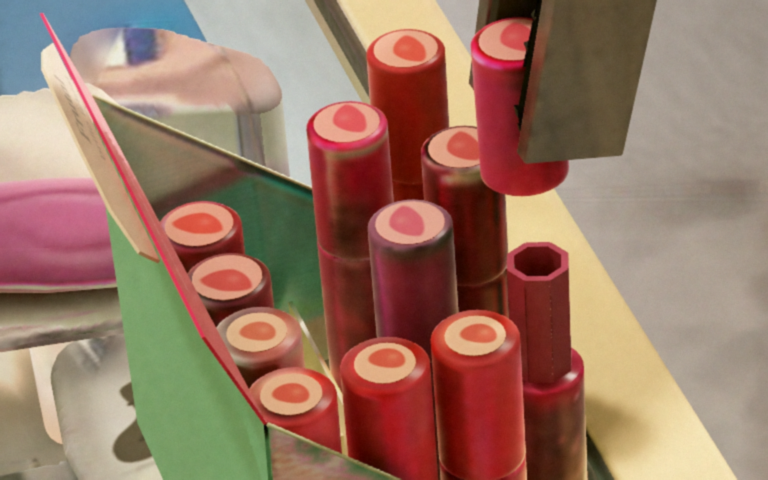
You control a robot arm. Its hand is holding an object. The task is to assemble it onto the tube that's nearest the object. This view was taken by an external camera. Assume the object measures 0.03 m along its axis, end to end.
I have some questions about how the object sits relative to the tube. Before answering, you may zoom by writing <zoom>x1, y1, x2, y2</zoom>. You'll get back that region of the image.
<zoom>300, 0, 730, 430</zoom>
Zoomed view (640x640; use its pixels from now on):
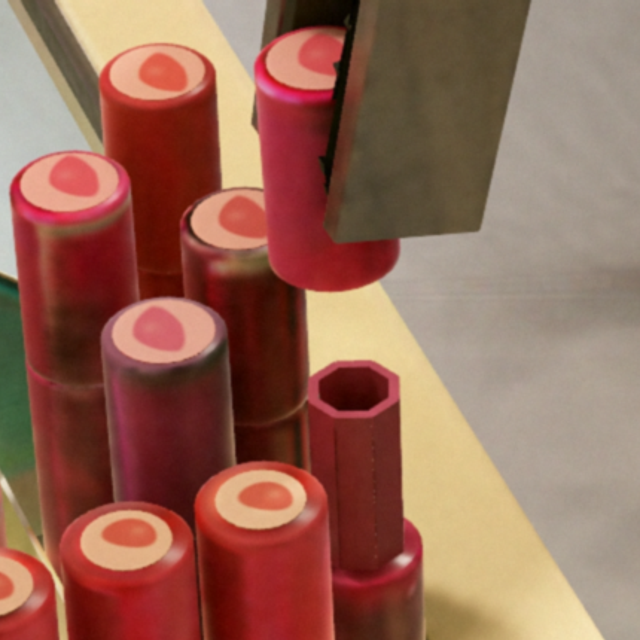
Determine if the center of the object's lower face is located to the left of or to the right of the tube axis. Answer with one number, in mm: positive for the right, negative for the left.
-1.7
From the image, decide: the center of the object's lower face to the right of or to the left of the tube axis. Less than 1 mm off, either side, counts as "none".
left
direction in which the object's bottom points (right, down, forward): [0.08, 0.80, 0.60]
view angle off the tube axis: 51 deg
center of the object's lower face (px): [334, 255]
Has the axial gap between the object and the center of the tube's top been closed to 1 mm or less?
no
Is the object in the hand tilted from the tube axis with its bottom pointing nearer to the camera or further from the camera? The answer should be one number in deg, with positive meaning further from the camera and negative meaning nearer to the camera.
-1
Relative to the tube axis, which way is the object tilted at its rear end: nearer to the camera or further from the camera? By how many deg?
further, 1 deg
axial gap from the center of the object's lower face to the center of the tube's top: 22.9 mm
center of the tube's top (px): [353, 388]
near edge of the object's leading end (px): [336, 294]
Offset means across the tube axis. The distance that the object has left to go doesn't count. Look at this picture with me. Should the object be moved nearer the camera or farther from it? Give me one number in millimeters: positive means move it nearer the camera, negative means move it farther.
-1.1 mm
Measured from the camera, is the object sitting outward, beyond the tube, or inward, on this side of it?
Inward
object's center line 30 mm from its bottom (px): [321, 60]
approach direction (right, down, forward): [0.06, 0.78, 0.62]
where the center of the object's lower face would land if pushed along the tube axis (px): [340, 394]
